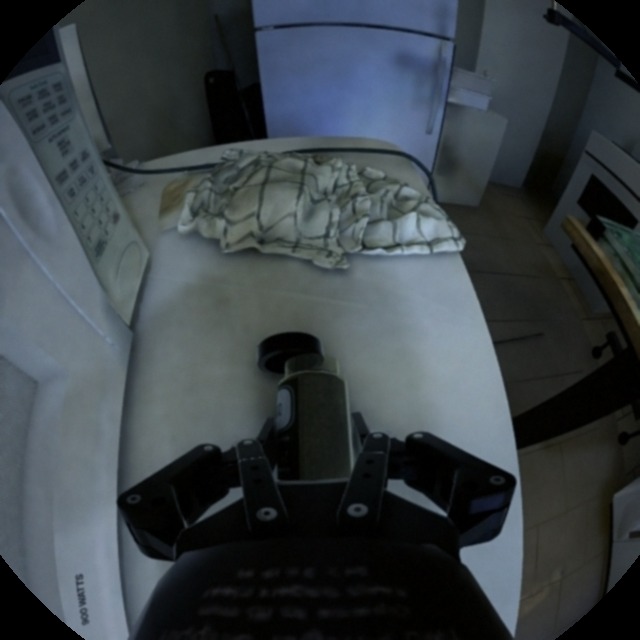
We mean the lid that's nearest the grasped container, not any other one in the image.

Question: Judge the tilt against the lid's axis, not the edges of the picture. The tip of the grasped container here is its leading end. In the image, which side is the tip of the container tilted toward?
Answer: Right

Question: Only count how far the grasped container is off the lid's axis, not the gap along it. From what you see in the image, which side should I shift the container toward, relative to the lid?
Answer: The left

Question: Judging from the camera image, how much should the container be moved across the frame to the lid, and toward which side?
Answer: 13.7 mm toward the left

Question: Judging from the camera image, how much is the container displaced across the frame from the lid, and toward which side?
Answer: 13.7 mm toward the right
